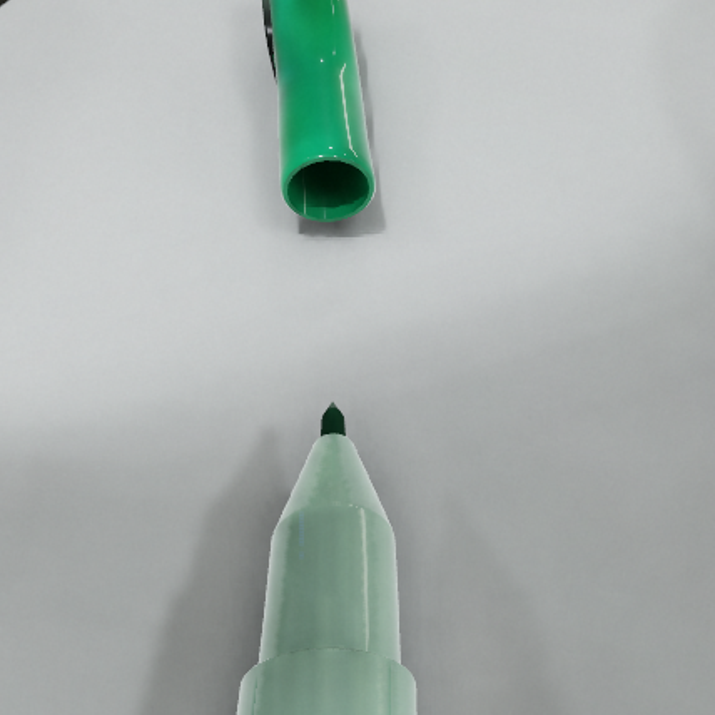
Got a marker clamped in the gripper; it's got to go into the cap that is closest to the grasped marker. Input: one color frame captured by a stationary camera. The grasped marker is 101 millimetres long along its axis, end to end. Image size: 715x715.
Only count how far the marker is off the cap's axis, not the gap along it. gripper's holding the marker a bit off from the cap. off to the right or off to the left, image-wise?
to the left
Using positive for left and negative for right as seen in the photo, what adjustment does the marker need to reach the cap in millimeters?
-1 mm
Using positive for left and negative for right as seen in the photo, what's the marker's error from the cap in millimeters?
+1 mm
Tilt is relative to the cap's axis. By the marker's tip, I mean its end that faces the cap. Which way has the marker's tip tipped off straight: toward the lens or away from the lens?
Away from the lens, by 18°.
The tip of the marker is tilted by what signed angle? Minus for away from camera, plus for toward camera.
-18°
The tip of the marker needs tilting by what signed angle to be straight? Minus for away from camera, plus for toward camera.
+18°
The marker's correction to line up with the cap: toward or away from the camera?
Away
